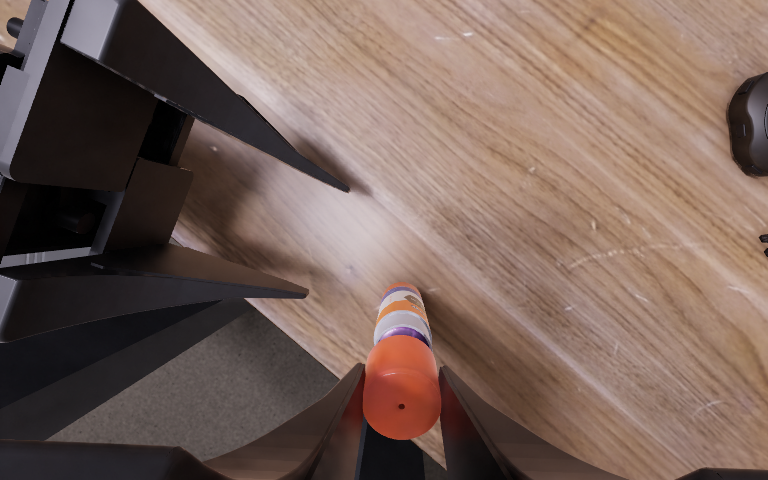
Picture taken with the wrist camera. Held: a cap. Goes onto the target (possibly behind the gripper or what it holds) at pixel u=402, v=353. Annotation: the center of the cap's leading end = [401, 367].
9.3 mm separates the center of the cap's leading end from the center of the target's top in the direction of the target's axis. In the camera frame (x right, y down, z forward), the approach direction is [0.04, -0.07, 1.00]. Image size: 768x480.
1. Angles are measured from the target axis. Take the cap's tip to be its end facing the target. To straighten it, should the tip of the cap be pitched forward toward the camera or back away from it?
The tip should be pitched back away from the camera.
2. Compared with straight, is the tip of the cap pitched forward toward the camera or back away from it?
The tip is pitched forward toward the camera.
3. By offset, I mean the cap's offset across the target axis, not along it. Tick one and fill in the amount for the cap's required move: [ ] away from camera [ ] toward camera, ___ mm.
Toward camera, 2 mm
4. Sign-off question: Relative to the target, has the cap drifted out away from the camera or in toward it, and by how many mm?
Out away from the camera, 2 mm
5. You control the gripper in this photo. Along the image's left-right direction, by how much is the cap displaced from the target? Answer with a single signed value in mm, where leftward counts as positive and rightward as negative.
+1 mm
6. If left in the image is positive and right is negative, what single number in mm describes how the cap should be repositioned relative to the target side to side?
-1 mm
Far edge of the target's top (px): [403, 383]
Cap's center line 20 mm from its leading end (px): [401, 398]
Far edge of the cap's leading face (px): [401, 398]
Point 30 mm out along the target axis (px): [403, 386]
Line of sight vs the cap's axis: 29.7°
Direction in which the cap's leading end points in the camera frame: [0.04, -0.20, 0.98]
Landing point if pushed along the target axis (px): [401, 358]
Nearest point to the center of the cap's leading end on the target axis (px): [403, 362]
